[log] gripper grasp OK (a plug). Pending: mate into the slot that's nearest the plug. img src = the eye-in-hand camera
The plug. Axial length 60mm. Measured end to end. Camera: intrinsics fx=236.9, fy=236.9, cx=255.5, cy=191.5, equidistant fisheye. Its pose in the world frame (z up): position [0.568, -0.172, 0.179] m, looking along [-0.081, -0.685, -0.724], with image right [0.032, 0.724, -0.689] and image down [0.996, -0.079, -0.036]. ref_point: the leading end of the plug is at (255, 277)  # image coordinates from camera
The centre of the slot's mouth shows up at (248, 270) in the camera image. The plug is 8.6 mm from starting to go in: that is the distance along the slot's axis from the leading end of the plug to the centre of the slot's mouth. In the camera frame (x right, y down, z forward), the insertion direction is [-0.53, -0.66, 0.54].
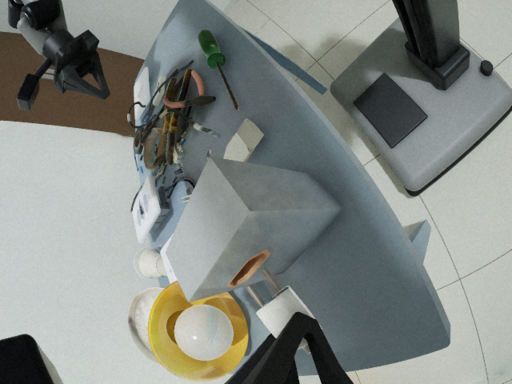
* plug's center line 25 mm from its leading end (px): (278, 307)
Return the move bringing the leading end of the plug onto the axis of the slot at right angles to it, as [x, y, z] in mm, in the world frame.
[3.7, -3.7, -3.3]
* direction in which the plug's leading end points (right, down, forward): [-0.57, -0.64, 0.51]
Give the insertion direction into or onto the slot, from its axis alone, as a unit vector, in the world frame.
[-0.71, -0.70, 0.00]
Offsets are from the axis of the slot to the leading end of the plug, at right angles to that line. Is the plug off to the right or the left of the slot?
It's off to the right.
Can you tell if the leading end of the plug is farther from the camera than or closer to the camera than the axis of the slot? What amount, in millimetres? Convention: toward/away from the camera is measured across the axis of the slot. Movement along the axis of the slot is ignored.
Unclear from this view: probably between 8.0 mm closer and 2.0 mm farther. I'd look again from closer, or from another side.
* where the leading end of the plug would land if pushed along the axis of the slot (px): (248, 267)
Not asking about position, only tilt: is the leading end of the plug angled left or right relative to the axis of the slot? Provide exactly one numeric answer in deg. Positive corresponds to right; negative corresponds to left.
-3
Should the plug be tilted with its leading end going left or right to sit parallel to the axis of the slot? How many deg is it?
3° right
